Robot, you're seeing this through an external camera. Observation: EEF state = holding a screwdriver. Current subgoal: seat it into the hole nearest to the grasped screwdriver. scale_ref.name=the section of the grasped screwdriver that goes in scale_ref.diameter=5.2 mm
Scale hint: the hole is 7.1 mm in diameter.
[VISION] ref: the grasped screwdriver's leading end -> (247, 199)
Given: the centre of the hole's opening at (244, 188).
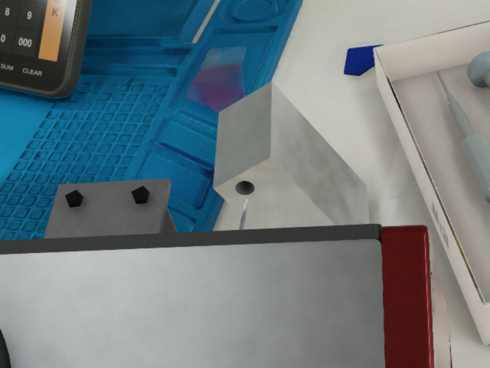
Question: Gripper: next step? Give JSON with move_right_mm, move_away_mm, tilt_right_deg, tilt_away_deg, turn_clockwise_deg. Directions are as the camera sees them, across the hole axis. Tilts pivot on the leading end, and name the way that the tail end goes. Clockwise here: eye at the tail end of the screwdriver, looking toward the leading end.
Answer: {"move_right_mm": -1.1, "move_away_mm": 4.2, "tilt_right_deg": 6, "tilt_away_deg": 0, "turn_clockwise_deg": 0}

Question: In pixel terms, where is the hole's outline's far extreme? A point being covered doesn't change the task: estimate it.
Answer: (244, 195)

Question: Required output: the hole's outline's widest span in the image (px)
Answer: 19 px

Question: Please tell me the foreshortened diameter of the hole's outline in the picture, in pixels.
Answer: 14 px

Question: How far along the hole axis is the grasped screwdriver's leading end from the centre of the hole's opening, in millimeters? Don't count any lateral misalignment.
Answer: 10.4 mm

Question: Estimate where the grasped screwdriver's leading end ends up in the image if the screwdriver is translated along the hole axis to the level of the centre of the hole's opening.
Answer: (248, 179)

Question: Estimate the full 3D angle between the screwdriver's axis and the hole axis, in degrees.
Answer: 6°
